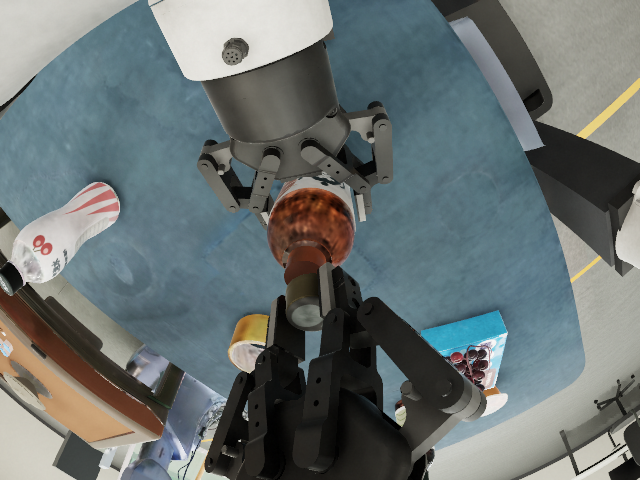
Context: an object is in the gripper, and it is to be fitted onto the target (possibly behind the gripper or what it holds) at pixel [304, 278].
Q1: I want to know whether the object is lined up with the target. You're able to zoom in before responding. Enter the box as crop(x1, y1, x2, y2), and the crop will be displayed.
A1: crop(270, 240, 380, 350)
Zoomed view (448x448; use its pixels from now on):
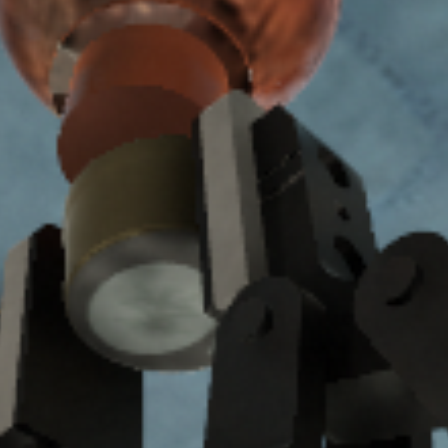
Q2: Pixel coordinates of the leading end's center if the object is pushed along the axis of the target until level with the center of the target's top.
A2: (174, 180)
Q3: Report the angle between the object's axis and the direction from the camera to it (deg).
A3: 44 deg
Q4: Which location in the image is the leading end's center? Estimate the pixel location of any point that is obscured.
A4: (171, 215)
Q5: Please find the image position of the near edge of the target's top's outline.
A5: (148, 84)
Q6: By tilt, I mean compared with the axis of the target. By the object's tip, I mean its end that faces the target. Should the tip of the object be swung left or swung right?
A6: It should be swung right.
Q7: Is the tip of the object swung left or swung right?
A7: It's swung left.
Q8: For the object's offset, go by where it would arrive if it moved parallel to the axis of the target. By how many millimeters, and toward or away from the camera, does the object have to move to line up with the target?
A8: 4 mm toward the camera.
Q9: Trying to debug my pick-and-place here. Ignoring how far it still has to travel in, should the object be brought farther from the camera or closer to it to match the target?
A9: Closer
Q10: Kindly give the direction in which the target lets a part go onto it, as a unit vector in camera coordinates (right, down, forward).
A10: [0.04, -0.50, 0.87]
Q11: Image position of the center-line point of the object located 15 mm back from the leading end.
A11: (173, 292)
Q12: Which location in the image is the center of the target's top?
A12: (141, 154)
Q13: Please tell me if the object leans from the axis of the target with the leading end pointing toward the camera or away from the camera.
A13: Toward
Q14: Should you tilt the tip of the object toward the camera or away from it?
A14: away
